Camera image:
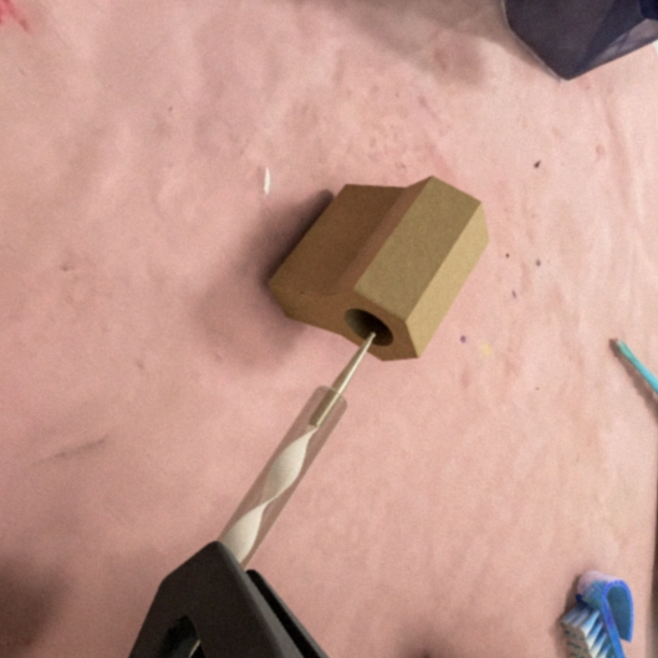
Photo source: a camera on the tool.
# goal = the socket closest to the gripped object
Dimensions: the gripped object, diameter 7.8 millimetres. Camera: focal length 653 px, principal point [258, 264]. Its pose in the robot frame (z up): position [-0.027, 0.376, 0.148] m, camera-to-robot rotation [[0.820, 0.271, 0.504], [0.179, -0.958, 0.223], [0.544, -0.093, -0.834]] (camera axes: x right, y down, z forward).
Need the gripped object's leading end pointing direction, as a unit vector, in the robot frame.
[0.44, 0.89, 0.08]
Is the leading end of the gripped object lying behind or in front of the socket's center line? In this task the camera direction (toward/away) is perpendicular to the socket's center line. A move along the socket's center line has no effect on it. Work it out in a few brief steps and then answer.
Leading end at [374, 332], socket at [368, 327]
Gap along the axis ≈ 4.9 mm
Pushed straight in, it lands at [384, 316]
Its miss has a component of 18.4 px toward the viewer
Scale that way ≈ 2.08 px/mm
Offset = 18.4 / 2.08 = 8.8 mm
Final answer: In front
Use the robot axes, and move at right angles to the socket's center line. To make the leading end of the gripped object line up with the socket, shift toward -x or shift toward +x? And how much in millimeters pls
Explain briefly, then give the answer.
Move to the right ≈ -1.6 mm, along [0.72, -0.41, 0.56]
Move away from the viewer ≈ 8.8 mm, along [0.48, -0.28, -0.83]
x: -1.6 × 0.72 + 8.8 × 0.48 = 3.1 mm
Final answer: +x, 3.1 mm
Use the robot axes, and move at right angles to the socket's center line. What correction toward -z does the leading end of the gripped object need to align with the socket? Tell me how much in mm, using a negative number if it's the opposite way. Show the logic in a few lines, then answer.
Move to the right ≈ -1.6 mm, along [0.72, -0.41, 0.56]
Move away from the viewer ≈ 8.8 mm, along [0.48, -0.28, -0.83]
z: -1.6 × 0.56 + 8.8 × -0.83 = -8.2 mm
Final answer: 8.2
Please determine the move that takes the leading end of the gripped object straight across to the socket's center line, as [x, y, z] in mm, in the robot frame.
[3.1, -1.8, -8.3]
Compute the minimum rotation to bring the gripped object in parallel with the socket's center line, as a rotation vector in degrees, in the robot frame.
[-4, 2, -3]
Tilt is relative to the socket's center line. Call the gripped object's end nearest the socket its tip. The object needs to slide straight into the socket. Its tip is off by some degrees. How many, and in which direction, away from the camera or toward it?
6 degrees, toward the camera.
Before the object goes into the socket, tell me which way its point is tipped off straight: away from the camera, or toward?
Toward
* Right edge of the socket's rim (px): [392, 343]
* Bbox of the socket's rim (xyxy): [344, 308, 393, 346]
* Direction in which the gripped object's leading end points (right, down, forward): [0.57, -0.74, 0.36]
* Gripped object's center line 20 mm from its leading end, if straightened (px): [326, 404]
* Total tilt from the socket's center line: 6 degrees
